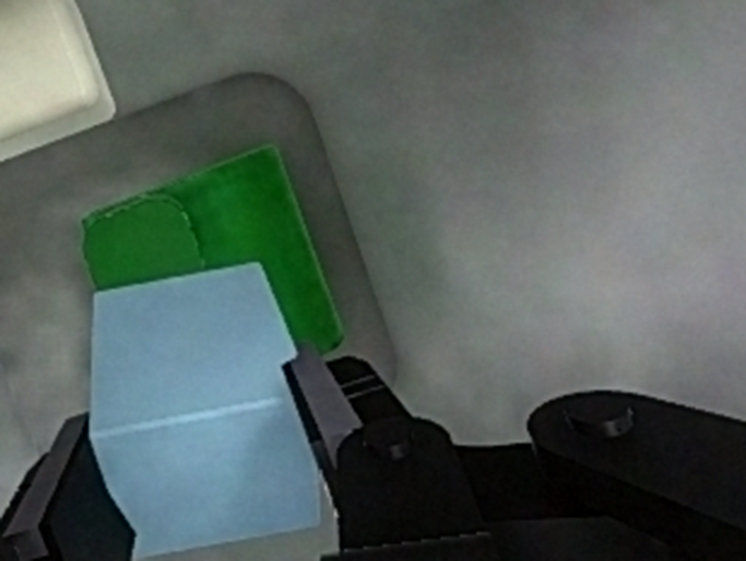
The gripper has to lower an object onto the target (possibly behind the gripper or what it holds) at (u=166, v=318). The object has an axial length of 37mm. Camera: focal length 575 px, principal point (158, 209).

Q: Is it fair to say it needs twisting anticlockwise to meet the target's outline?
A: Yes
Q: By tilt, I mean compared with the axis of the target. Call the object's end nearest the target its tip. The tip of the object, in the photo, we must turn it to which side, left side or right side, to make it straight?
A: right
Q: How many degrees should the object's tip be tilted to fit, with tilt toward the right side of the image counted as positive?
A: 3.9°
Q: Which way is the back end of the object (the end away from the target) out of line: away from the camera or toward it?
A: Away from the camera
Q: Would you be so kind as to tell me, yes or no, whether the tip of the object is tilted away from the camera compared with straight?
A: No
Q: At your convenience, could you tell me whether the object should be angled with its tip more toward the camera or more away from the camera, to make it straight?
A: Away
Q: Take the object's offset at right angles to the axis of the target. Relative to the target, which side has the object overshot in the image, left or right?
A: Right
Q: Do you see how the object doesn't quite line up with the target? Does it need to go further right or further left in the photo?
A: It needs to go further left.
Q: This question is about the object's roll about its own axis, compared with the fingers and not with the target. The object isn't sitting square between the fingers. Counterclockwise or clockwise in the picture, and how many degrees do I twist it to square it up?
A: Counterclockwise, 10.7°
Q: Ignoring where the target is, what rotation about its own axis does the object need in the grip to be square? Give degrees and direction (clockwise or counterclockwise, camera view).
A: 10.7° counterclockwise
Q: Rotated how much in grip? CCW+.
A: -10.7°
